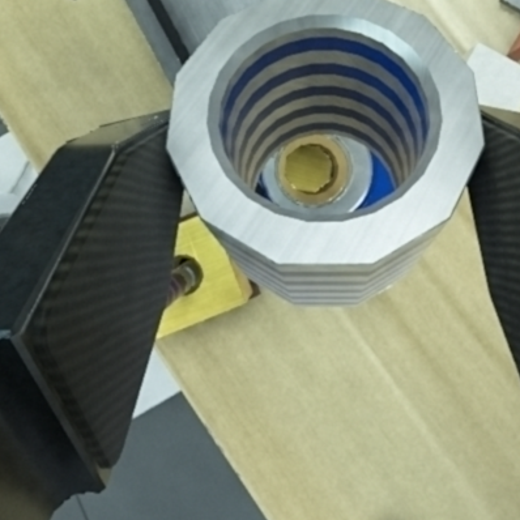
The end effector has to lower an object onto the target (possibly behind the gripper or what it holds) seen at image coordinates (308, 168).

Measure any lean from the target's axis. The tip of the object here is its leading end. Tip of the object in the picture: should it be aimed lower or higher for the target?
higher
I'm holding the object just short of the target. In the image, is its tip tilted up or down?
Down
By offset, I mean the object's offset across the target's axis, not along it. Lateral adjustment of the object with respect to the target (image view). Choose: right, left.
Left
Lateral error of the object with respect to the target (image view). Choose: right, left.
Right
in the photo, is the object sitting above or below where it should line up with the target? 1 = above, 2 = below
2
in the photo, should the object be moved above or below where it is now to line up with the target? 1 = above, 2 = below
1
